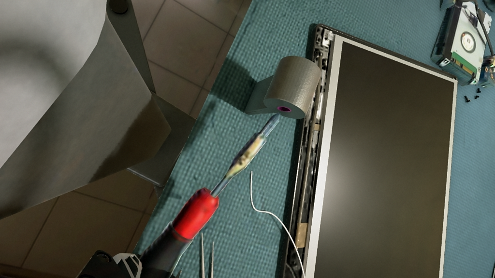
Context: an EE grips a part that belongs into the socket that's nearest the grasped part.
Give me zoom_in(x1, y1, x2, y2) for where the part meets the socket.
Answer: zoom_in(210, 70, 310, 170)
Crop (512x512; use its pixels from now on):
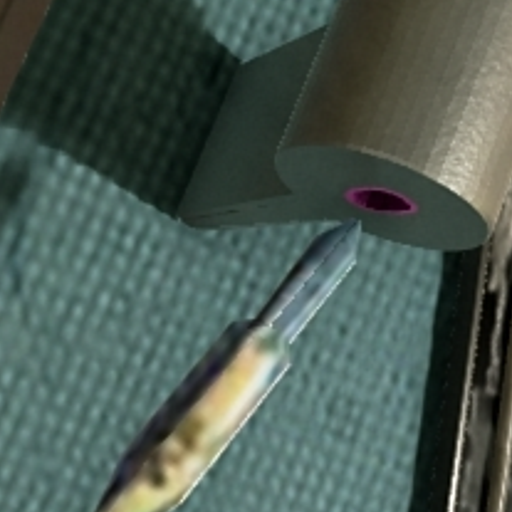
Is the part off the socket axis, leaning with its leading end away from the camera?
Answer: no
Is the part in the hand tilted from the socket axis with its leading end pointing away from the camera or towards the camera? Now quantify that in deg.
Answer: towards, 2.8°
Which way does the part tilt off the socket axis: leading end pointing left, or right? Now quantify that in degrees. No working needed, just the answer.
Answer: right, 14.5°
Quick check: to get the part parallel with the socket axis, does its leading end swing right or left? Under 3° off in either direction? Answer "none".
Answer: left
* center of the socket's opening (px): [379, 201]
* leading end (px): [356, 219]
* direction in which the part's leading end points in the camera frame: [0.59, -0.80, 0.07]
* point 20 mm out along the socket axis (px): [325, 337]
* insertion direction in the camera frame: [0.38, -0.91, 0.15]
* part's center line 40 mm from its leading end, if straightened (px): [249, 491]
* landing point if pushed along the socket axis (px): [362, 204]
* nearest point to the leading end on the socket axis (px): [373, 217]
